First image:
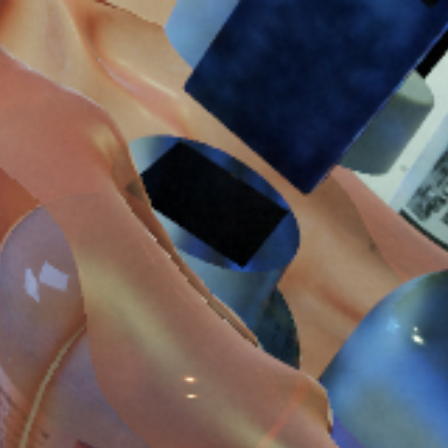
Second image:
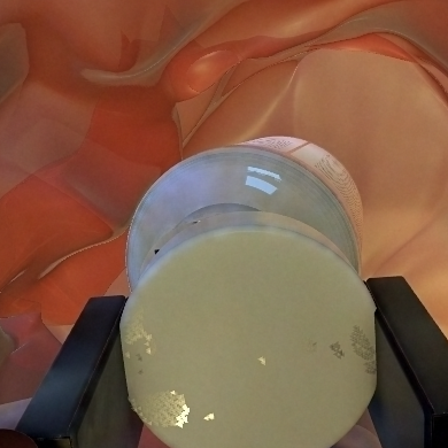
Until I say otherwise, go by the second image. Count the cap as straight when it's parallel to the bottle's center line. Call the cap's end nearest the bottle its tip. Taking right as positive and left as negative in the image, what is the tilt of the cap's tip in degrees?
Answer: -12°
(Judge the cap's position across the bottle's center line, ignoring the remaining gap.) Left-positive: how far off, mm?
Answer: -10 mm
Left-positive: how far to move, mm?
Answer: 10 mm
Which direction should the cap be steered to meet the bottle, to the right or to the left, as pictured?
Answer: It should be steered to the left.
